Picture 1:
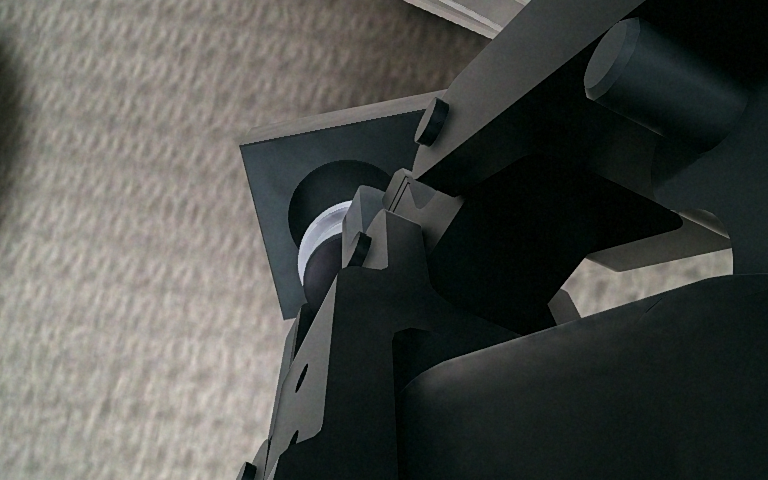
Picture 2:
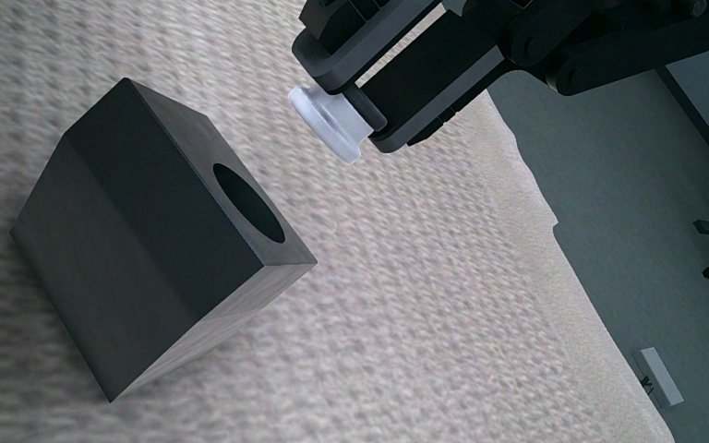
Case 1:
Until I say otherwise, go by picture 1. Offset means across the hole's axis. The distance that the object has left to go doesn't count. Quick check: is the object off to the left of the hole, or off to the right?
It's off to the right.
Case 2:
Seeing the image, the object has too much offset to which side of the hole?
The right
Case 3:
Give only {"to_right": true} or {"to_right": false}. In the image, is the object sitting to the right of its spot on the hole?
{"to_right": true}
